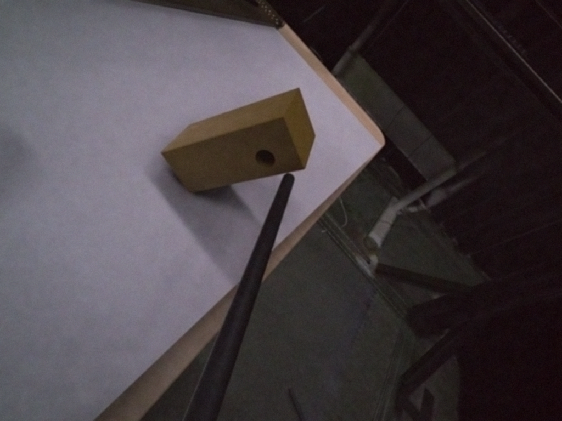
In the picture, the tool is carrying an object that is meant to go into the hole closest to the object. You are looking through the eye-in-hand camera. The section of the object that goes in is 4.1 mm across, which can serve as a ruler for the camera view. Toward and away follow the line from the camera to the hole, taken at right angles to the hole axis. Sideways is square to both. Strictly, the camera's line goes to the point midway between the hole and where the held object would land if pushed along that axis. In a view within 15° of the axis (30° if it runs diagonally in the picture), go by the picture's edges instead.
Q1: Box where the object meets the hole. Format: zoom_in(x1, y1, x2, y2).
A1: zoom_in(220, 130, 330, 240)
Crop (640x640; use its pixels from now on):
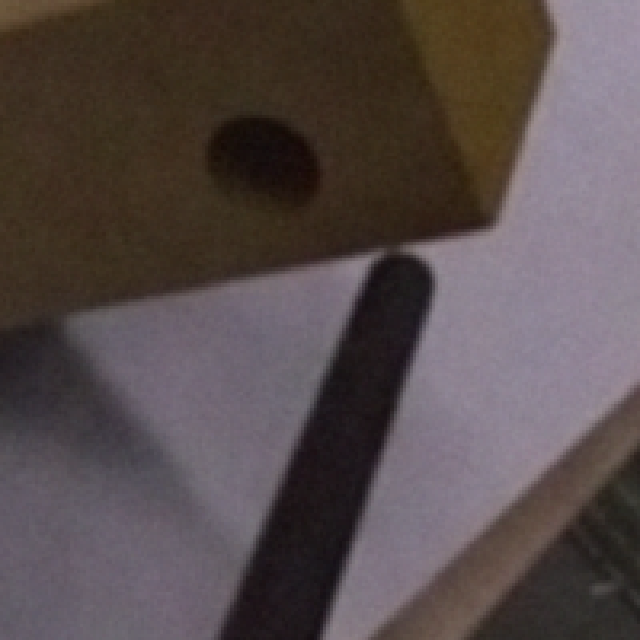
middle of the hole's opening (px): [263, 168]
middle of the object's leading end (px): [404, 271]
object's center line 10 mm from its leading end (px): [363, 383]
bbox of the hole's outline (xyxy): [205, 114, 321, 218]
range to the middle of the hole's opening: 9.1 cm
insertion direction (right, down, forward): [0.24, -0.66, 0.71]
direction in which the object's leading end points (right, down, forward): [0.23, -0.65, 0.72]
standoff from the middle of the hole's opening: 2 mm
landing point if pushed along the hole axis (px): [411, 255]
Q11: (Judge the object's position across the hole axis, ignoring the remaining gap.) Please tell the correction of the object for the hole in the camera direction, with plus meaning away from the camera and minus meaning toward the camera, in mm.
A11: -1 mm
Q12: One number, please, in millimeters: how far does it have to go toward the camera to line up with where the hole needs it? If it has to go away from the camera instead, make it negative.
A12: +1 mm
